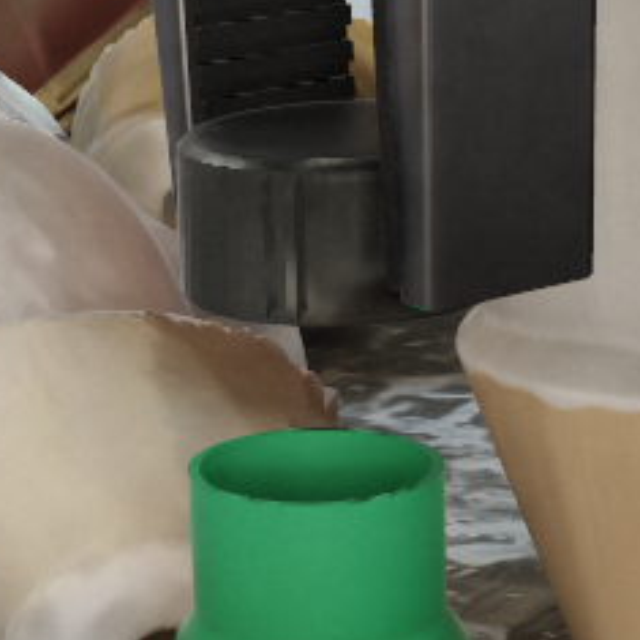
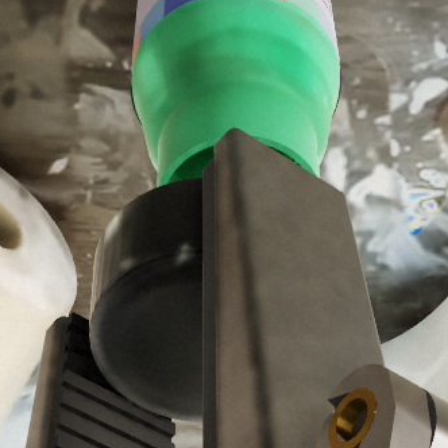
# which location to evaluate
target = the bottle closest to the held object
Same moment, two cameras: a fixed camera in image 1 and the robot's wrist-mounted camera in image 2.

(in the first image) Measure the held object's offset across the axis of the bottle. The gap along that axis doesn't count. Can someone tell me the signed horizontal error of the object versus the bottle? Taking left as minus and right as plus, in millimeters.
+3.7 mm

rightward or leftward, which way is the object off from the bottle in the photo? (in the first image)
rightward

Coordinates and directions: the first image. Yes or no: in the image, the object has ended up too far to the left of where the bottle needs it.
No

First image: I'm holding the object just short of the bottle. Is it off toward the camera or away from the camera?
It's off away from the camera.
